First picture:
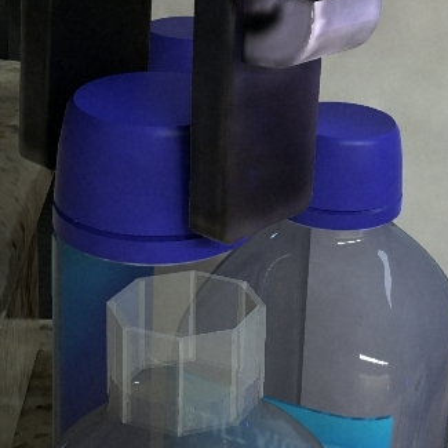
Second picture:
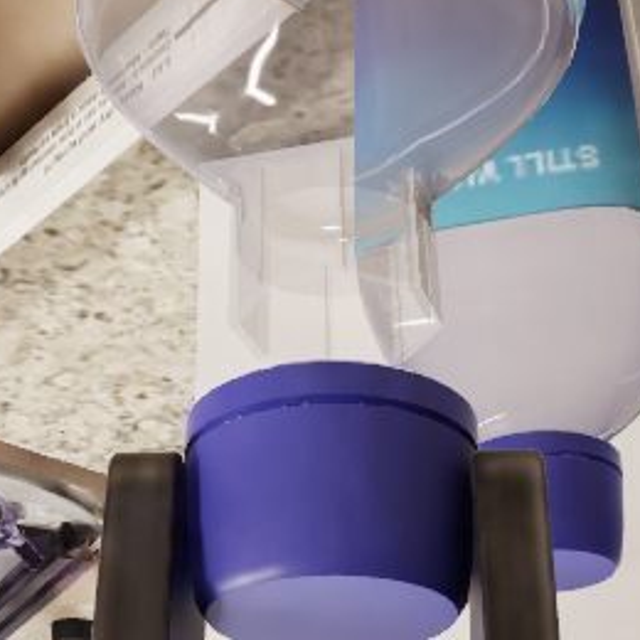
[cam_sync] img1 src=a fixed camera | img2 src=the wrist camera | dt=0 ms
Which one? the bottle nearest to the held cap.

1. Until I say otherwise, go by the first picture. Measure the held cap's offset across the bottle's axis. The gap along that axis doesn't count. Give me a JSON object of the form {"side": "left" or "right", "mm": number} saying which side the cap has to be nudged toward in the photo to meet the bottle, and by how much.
{"side": "right", "mm": 5}

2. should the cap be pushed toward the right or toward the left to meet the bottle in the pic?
toward the right

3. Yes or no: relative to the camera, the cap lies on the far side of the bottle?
No

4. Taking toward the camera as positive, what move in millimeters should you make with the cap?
-6 mm
